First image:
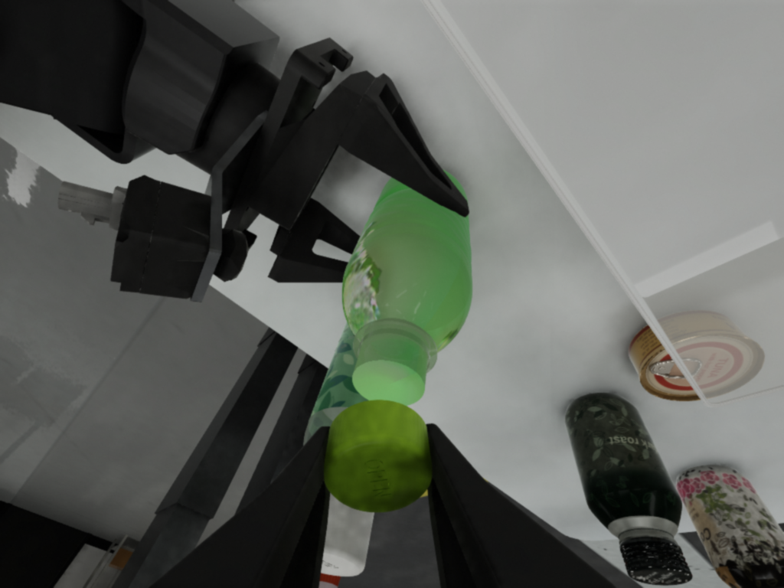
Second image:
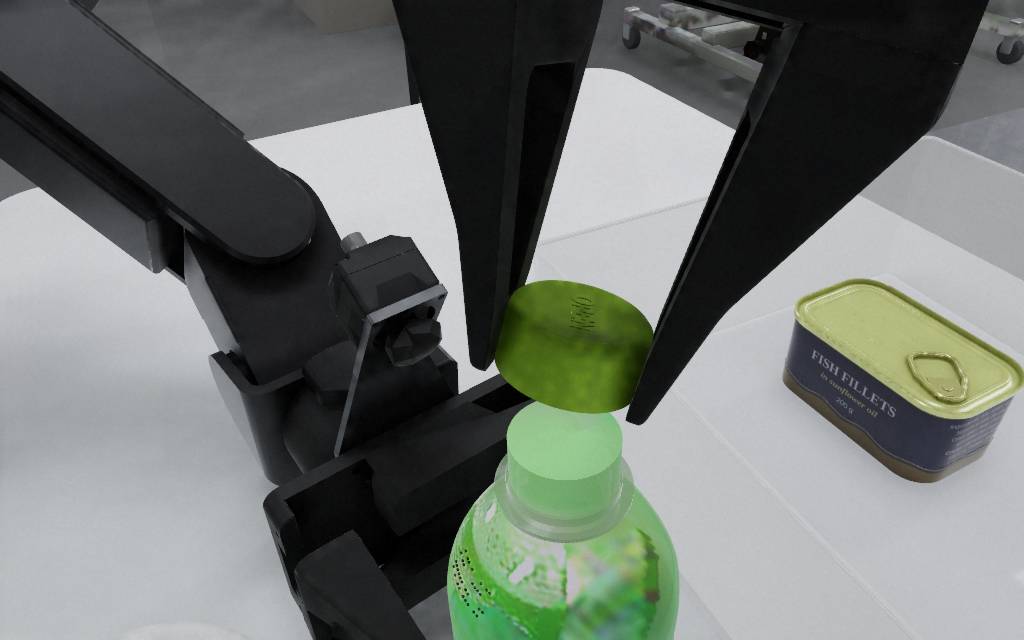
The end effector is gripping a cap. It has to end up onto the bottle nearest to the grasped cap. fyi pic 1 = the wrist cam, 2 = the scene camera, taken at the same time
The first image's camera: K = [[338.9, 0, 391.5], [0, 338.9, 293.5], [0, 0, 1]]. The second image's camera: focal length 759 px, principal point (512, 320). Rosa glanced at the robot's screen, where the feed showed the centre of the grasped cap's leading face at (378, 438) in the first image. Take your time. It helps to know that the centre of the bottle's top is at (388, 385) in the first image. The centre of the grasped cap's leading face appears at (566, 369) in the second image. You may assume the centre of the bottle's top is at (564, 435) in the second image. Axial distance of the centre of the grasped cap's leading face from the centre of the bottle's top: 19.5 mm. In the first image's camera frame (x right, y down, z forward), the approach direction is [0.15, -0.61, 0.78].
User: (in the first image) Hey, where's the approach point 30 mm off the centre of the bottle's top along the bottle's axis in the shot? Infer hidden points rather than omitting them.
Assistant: (371, 473)

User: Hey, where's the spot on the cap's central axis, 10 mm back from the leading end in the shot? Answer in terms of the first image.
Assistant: (378, 467)

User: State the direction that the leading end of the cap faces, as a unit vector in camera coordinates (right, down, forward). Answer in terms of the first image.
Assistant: [-0.03, -0.42, 0.91]

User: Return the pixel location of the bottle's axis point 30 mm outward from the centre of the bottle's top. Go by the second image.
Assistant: (567, 328)

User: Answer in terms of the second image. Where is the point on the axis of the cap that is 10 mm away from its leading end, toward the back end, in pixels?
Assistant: (578, 327)

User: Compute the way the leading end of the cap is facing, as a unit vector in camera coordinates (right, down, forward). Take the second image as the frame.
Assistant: [-0.21, 0.87, 0.45]

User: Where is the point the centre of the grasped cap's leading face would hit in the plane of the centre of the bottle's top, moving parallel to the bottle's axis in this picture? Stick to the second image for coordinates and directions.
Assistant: (564, 436)

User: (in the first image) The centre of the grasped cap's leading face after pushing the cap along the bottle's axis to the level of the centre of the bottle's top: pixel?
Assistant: (388, 385)

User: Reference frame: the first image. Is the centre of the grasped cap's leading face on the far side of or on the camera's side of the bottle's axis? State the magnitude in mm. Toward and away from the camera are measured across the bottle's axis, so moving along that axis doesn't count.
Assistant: 0 mm

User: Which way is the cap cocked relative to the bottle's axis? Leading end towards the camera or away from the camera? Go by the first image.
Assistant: away

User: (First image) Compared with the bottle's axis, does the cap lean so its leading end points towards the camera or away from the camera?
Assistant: away

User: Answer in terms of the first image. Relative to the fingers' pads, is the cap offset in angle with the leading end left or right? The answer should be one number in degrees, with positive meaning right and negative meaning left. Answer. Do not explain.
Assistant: +1

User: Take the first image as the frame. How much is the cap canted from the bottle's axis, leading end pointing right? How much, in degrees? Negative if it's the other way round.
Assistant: -8

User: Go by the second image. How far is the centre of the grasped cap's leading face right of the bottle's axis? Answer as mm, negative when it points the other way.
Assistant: 0

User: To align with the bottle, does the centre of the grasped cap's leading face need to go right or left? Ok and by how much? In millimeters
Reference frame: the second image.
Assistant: 0 mm

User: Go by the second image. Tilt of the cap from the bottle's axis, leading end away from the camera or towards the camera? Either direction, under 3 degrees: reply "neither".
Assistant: towards

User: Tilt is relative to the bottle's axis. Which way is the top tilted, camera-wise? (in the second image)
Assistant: Away from the camera.
